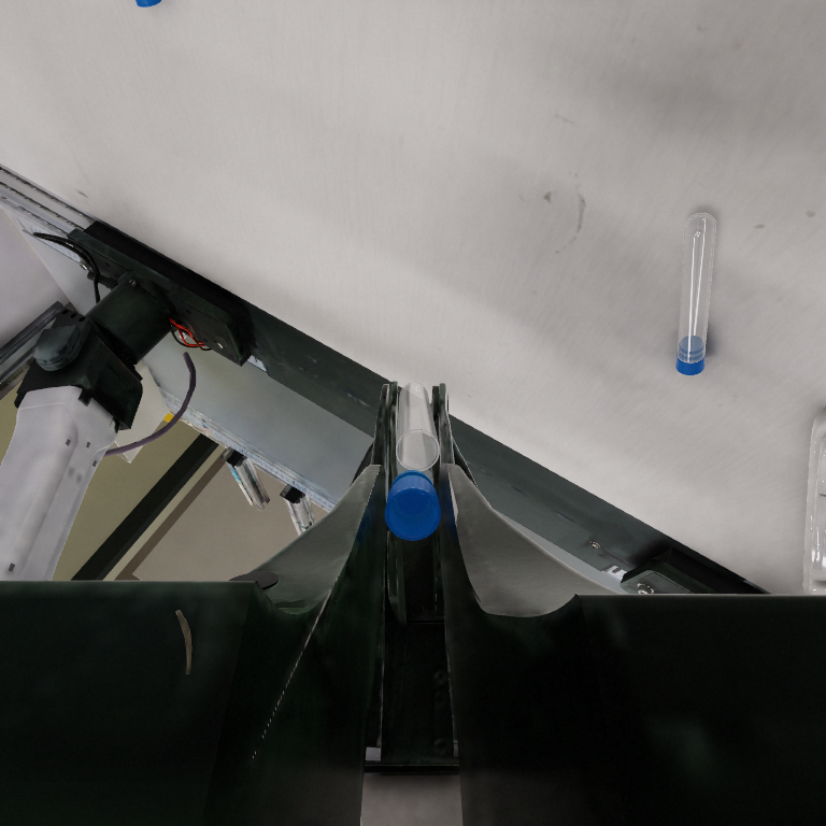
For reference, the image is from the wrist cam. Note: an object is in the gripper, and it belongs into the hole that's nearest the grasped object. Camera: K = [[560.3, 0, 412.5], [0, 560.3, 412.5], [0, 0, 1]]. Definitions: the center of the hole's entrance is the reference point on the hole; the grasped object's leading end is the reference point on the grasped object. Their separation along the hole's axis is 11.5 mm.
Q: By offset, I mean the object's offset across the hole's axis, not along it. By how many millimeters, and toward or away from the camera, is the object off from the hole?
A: 6.4 mm away from the camera.

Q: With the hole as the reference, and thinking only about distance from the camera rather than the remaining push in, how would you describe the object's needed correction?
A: Closer to the camera
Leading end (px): [412, 488]
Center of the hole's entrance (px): [417, 450]
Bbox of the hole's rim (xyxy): [397, 430, 438, 470]
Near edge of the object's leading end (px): [411, 467]
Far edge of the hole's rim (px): [418, 470]
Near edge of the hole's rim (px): [416, 430]
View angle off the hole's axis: 18°
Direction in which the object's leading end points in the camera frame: [-0.01, -0.24, 0.97]
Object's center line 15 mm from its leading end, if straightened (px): [413, 511]
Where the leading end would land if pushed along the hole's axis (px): [411, 473]
